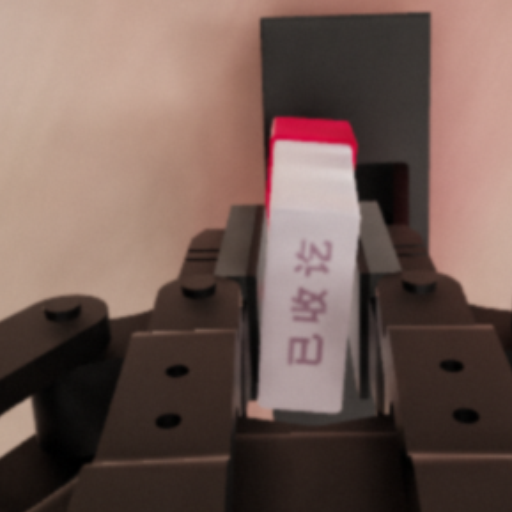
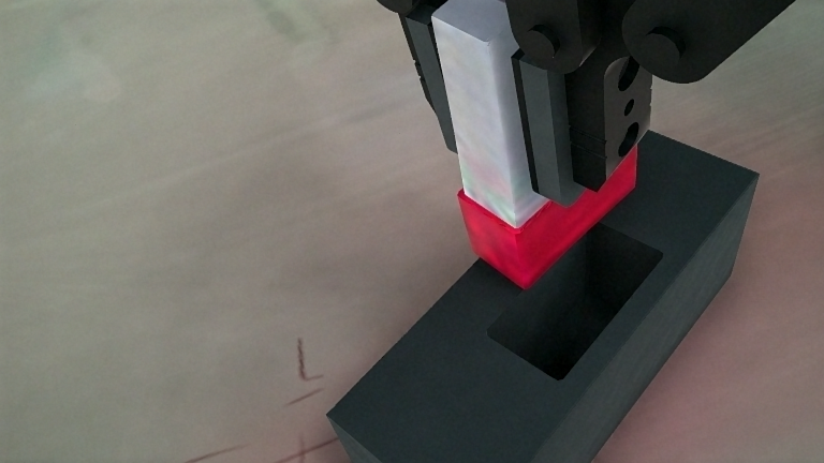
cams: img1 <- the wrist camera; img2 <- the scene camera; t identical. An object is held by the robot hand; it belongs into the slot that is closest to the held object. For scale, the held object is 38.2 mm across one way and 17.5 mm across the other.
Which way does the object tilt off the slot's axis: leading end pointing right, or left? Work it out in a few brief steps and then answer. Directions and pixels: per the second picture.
Leading end at (554, 218)
10 mm back along its center line: (551, 190)
If it were straight, that would be at (553, 188)
The difference has a component of 2.3 px left
At about 4.6 px/mm, that's 2.3 / 4.6 = 0.5 mm
Its rear end leans asin(0.5 / 10) = 3° that way, so its leading end points right
Answer: right
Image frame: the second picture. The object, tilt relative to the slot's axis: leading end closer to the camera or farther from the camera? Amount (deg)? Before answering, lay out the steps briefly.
Leading end at (554, 218)
10 mm back along its center line: (551, 190)
If it were straight, that would be at (553, 188)
The difference has a component of 2.1 px closer to the camera
At about 3.27 px/mm, that's 2.1 / 3.27 = 0.6 mm
Its rear end leans asin(0.6 / 10) = 3° that way, so its leading end points farther from the camera
Answer: farther, 3°
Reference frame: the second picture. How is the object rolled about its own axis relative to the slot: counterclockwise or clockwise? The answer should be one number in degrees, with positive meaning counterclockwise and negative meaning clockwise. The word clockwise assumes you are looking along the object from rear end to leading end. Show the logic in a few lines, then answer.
Across its leading end, its midline runs from (497, 270) to (607, 168)
Matched to the slot, that would run from (504, 275) to (600, 165)
So it's rolled about 6° clockwise
Answer: -6
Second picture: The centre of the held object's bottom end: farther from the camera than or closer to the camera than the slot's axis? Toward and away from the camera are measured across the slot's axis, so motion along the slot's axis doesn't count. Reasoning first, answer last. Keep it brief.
The second picture: leading end at (554, 218), slot at (576, 292)
The first picture: leading end at (304, 199), slot at (367, 246)
Let g be the gap along the axis, d the offset away from the second picture's camera, and s the offset to the right in the second picture
s ≈ -4.8 mm
In the second picture it looks 17.1 mm out along the axis: 0.58 g + 0.81 d + 0.02 s = 17.1
In the first picture it looks -15.0 mm out along the axis: 0.27 g - 0.92 d - 0.28 s = -15.0
Solving: g = 3.4 mm, d = 18.8 mm
Answer: farther
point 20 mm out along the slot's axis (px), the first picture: (375, 270)
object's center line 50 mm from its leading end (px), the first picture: (307, 280)
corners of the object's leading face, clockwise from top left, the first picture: (273, 115), (350, 121), (334, 278), (261, 272)
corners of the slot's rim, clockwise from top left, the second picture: (589, 216), (665, 254), (560, 383), (483, 333)
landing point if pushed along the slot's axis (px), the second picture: (554, 227)
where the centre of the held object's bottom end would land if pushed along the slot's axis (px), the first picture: (304, 196)
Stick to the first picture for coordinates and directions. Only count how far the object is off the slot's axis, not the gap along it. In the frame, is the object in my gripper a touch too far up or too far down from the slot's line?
up
